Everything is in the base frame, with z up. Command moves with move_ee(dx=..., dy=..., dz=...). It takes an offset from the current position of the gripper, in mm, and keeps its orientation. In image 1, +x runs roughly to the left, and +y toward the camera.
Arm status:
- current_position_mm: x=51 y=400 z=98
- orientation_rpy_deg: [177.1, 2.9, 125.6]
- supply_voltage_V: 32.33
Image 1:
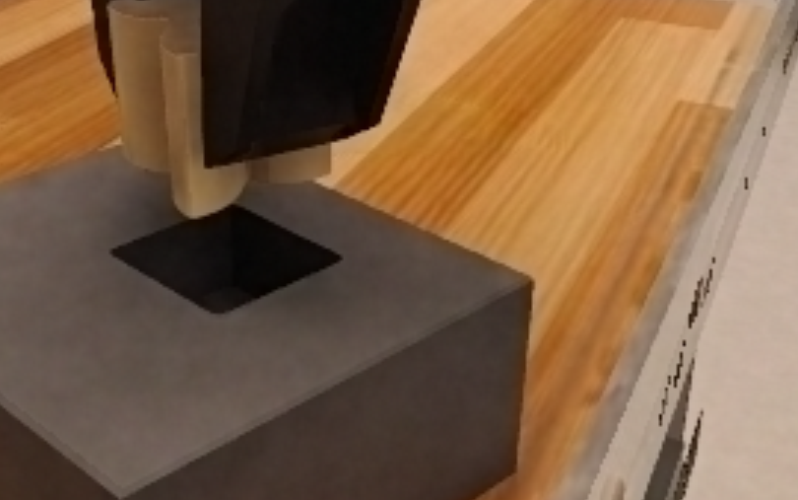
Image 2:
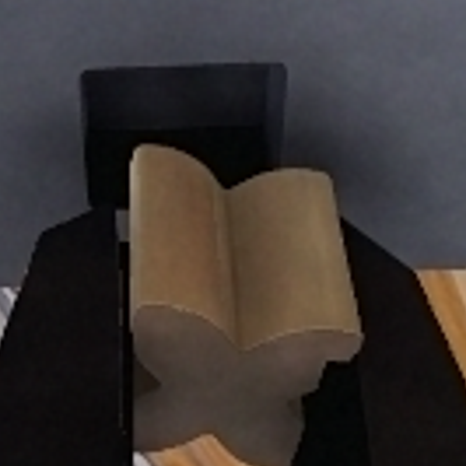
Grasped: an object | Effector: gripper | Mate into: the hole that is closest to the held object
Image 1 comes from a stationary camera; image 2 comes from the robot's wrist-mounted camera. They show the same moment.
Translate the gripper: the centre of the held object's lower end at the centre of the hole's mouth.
move_ee(dx=0, dy=3, dz=-14)
